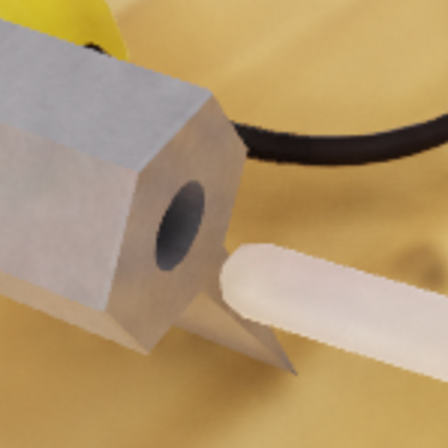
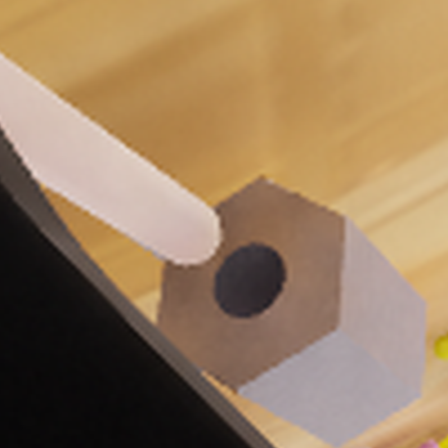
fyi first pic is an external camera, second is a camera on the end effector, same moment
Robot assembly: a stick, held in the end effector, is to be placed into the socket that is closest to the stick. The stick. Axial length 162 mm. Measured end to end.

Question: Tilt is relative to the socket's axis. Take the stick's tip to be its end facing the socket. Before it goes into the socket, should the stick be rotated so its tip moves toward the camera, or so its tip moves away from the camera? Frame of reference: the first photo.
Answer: It should be rotated so its tip moves toward the camera.
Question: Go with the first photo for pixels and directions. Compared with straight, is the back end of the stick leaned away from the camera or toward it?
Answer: Toward the camera
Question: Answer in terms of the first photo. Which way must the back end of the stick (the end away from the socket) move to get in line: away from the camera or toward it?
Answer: Away from the camera
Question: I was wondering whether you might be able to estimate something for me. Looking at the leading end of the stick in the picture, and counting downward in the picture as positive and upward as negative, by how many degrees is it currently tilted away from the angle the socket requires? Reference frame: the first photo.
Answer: +3.2°
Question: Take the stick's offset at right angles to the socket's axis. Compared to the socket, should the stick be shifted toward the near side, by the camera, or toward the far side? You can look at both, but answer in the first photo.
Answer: Toward the near side, 6.2 mm.
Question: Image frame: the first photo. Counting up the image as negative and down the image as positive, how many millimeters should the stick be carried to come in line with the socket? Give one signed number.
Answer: -2.5 mm
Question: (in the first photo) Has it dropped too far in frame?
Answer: Yes
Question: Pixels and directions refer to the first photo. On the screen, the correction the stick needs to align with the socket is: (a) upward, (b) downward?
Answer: (a) upward
